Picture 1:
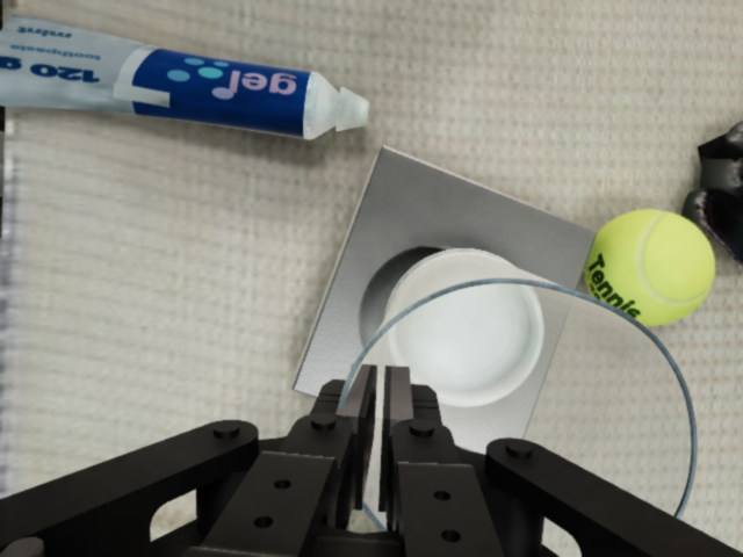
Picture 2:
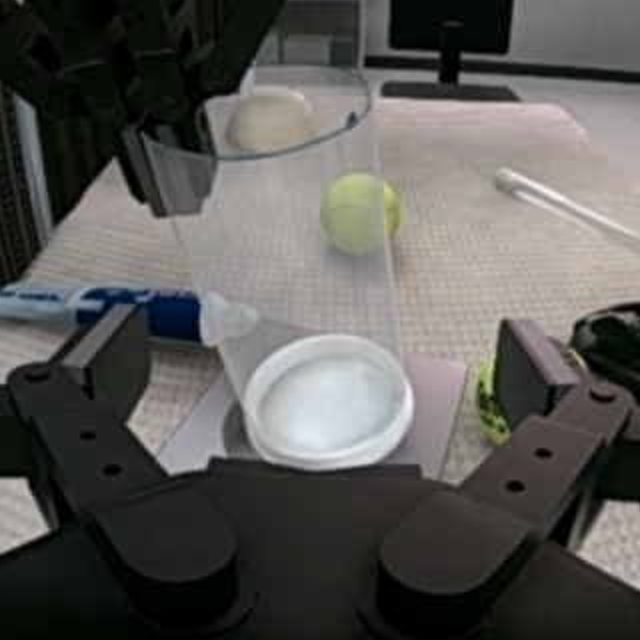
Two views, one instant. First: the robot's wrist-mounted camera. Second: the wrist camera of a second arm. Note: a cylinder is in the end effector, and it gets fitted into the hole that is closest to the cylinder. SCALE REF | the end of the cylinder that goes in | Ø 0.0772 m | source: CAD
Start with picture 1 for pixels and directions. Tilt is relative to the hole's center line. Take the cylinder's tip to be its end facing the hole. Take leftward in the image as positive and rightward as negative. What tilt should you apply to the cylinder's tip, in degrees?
10°

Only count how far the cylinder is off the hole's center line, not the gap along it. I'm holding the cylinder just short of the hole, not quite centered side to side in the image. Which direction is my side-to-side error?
Rightward.

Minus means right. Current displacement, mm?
-10.5 mm

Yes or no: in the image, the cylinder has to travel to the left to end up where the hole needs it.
Yes

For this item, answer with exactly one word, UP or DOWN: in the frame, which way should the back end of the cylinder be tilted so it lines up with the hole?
UP

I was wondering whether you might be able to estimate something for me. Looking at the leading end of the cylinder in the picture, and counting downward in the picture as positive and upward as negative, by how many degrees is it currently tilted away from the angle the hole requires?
-6°

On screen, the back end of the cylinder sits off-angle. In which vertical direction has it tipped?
Down

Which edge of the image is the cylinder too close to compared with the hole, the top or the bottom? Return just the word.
bottom

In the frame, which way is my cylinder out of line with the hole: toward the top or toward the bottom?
bottom
